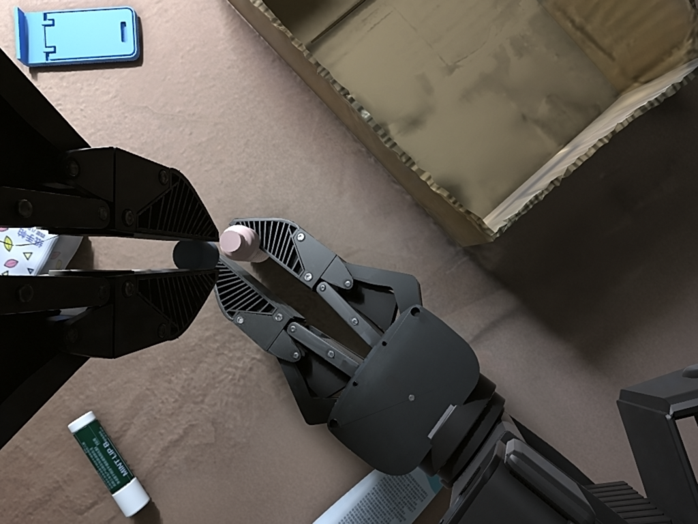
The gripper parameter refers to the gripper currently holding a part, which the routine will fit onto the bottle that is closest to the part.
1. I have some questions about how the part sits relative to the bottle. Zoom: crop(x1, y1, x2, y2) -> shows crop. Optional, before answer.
crop(160, 190, 270, 300)
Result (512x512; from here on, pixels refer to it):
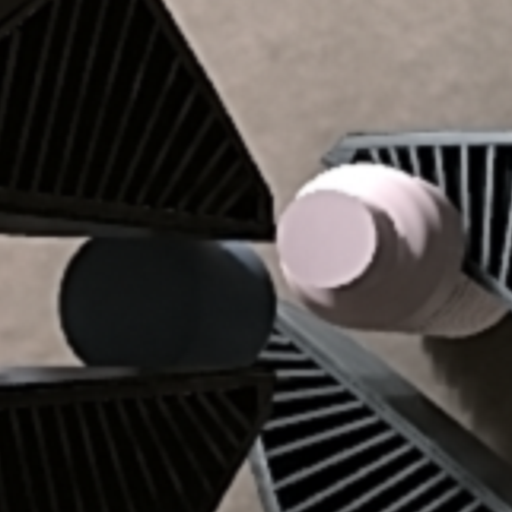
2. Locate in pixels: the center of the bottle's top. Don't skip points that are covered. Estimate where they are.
(326, 238)
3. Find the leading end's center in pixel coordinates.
(214, 306)
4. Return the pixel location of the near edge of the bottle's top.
(376, 245)
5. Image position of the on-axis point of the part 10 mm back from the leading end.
(154, 304)
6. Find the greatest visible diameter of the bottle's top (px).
100 px
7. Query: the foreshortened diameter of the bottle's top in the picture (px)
98 px
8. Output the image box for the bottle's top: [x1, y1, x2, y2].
[276, 188, 376, 287]
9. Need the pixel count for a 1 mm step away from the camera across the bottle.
8.7
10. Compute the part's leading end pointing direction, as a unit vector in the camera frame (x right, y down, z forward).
[0.25, 0.01, 0.97]
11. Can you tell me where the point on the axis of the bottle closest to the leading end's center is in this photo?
(252, 221)
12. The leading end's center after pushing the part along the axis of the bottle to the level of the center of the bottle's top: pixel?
(292, 312)
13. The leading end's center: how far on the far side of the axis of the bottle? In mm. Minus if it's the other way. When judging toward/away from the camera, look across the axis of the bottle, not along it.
2.5
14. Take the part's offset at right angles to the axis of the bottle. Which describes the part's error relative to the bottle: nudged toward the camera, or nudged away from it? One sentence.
It's nudged away from the camera.
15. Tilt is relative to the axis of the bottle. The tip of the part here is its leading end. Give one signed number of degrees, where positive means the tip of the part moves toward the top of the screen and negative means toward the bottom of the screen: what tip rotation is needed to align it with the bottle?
-2.5
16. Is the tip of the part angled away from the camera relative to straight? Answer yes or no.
no
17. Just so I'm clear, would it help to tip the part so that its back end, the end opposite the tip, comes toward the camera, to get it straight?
Yes
